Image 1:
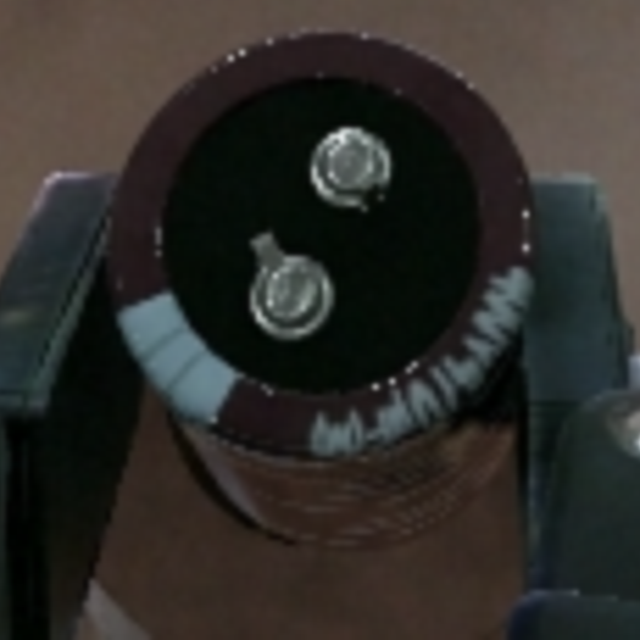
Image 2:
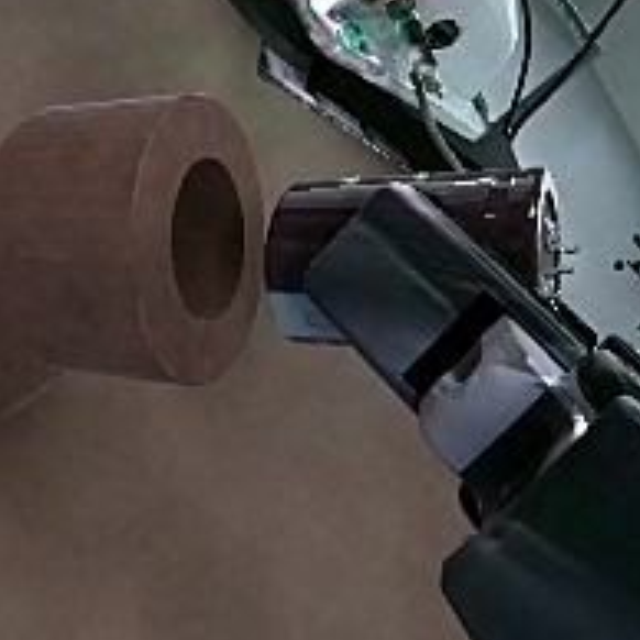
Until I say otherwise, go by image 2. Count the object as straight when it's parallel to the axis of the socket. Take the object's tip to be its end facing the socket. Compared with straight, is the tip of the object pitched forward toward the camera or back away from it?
The tip is pitched back away from the camera.
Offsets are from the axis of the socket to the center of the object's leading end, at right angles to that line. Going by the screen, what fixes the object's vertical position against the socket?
Bring it higher
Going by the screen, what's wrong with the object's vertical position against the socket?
It's low
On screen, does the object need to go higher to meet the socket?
Yes
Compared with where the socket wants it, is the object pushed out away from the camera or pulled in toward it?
Pushed out
